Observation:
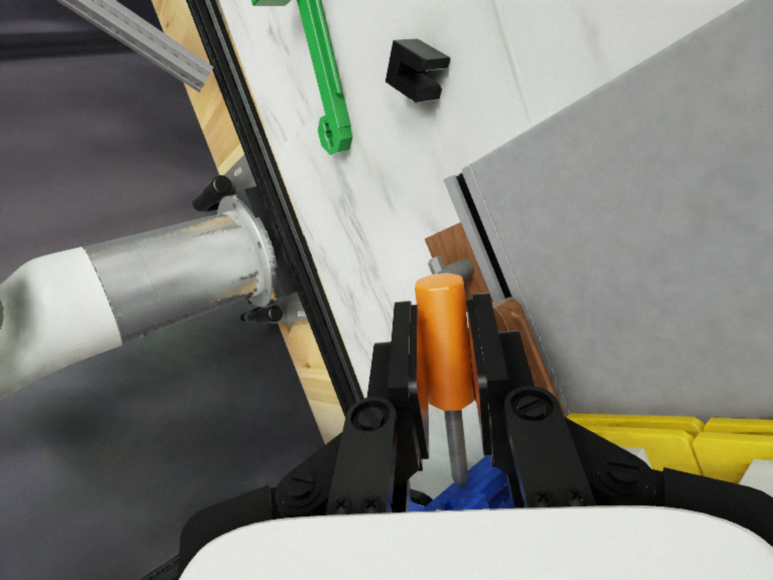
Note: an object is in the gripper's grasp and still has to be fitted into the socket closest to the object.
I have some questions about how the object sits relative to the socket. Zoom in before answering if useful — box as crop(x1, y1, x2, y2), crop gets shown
crop(400, 400, 520, 520)
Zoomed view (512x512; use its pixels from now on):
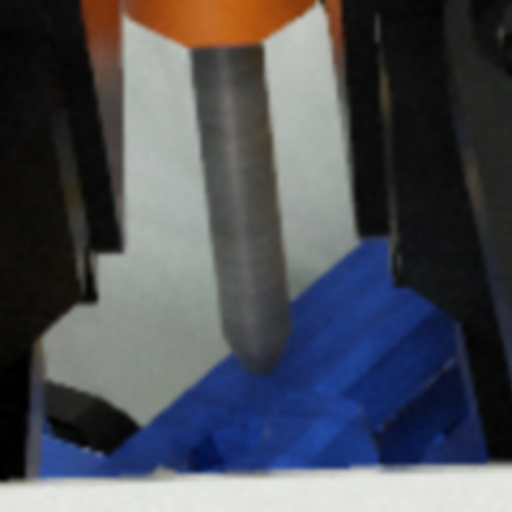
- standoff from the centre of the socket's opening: 3 mm
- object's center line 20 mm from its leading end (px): [238, 164]

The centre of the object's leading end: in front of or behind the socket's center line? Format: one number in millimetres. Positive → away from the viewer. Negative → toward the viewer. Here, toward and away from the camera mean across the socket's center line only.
3
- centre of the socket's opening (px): [219, 437]

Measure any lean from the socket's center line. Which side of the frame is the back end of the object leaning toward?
Right

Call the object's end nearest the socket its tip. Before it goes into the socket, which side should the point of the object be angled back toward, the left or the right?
It should be angled back toward the right.
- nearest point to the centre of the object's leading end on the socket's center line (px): [206, 405]

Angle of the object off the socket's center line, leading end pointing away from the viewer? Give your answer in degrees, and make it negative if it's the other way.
16.0

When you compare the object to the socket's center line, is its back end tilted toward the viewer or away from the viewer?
toward
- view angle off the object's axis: 49.3°
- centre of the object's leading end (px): [260, 366]

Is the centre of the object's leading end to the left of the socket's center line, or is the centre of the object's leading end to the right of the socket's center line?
right

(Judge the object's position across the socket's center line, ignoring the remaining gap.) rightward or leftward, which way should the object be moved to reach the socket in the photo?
leftward
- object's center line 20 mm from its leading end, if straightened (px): [172, 149]
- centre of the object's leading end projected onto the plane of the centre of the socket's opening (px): [273, 397]
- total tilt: 20.4°
